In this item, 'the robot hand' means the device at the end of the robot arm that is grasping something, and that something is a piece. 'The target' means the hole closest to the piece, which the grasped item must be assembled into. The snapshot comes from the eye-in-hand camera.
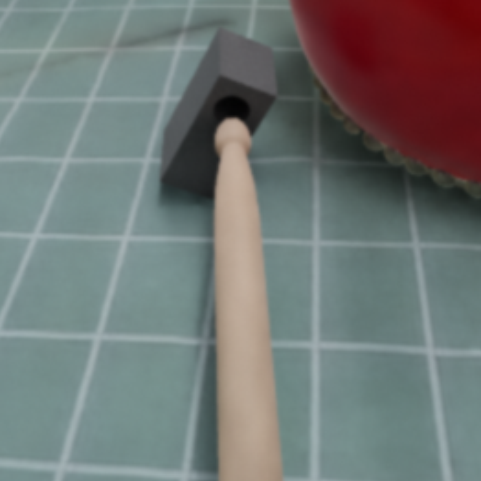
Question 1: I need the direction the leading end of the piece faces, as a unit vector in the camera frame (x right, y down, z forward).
[-0.03, -0.55, 0.83]

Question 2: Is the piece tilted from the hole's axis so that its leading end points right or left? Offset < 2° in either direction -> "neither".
neither

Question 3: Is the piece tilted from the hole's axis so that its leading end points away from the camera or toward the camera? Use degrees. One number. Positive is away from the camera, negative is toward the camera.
2

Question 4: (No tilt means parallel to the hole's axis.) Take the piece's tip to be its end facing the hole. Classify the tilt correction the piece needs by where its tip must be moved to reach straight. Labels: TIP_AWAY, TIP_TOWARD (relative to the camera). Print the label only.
TIP_TOWARD

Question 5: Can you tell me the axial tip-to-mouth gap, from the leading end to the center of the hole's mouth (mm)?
2.2 mm

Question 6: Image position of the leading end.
[231, 124]

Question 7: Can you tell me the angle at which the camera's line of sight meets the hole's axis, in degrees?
37°

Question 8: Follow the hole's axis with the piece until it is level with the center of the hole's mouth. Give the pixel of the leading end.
[231, 120]

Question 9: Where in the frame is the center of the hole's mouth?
[231, 110]

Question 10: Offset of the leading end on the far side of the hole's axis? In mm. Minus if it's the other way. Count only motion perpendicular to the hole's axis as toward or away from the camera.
4.9

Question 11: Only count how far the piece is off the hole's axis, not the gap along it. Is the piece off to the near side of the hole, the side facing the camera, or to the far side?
far
